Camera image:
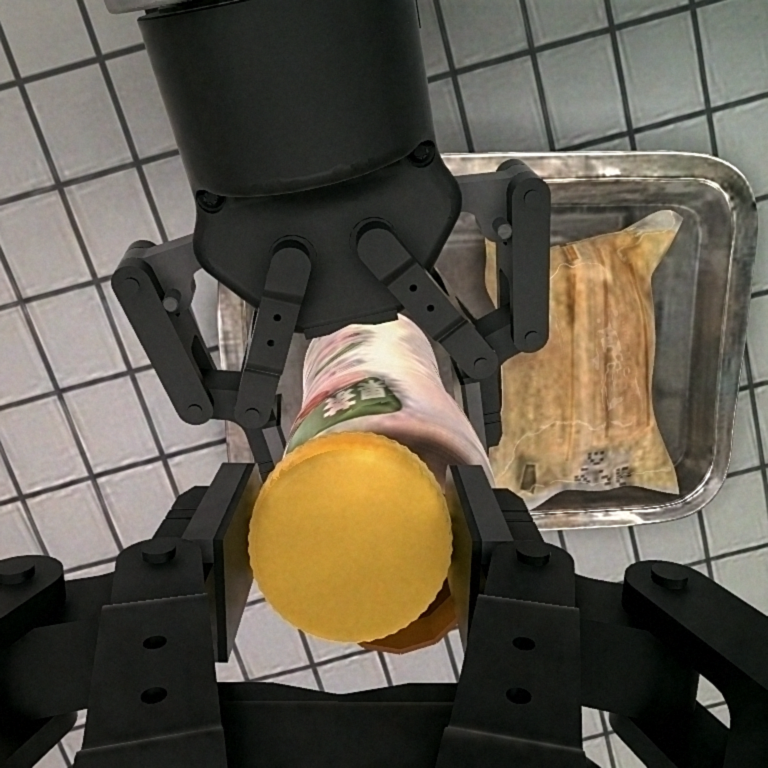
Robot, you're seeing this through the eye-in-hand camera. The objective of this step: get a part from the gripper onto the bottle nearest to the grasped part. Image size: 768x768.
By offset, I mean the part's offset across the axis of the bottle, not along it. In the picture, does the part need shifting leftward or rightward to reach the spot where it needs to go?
It needs shifting rightward.

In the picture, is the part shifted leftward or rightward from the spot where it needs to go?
It's shifted leftward.

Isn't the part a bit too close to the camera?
Yes

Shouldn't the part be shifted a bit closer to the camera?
No

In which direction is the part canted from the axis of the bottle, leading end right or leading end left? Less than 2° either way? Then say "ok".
ok

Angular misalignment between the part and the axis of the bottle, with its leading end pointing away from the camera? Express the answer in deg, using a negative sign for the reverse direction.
9

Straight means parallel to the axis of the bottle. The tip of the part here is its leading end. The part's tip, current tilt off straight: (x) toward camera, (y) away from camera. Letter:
y

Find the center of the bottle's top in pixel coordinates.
(397, 589)

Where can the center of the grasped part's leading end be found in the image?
(351, 526)

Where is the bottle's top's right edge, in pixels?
(472, 582)

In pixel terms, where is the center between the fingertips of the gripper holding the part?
(352, 518)

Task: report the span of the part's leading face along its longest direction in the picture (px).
195 px

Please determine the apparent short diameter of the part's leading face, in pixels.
189 px

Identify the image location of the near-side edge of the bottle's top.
(392, 520)

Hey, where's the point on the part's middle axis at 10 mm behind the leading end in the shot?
(350, 541)

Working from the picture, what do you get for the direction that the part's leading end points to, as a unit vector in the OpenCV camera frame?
[-0.03, -0.10, 0.99]

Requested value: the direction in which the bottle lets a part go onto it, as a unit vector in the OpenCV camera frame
[-0.05, -0.25, 0.97]

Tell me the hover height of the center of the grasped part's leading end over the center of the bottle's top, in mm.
12 mm

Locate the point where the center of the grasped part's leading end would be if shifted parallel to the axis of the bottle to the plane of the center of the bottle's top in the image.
(351, 501)
